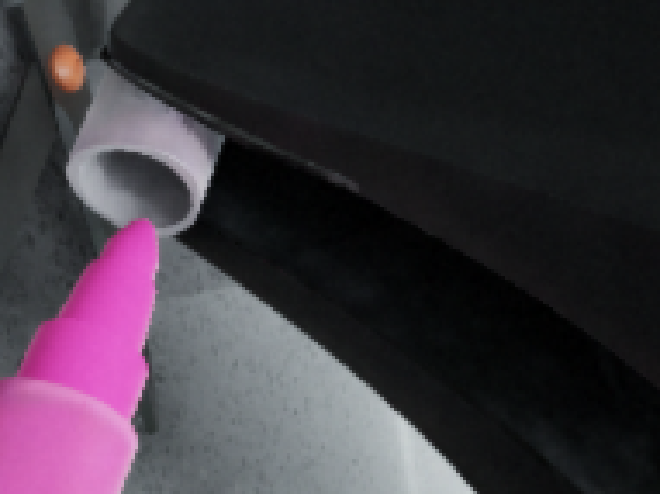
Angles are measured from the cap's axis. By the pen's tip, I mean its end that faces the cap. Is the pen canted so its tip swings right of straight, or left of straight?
Right
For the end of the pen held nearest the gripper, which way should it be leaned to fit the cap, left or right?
right
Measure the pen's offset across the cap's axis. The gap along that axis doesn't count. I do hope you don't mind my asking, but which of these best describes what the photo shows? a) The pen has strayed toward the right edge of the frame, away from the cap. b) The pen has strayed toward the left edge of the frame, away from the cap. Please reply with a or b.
a
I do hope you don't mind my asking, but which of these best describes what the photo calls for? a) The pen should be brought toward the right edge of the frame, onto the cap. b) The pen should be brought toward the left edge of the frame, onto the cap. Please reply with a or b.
b
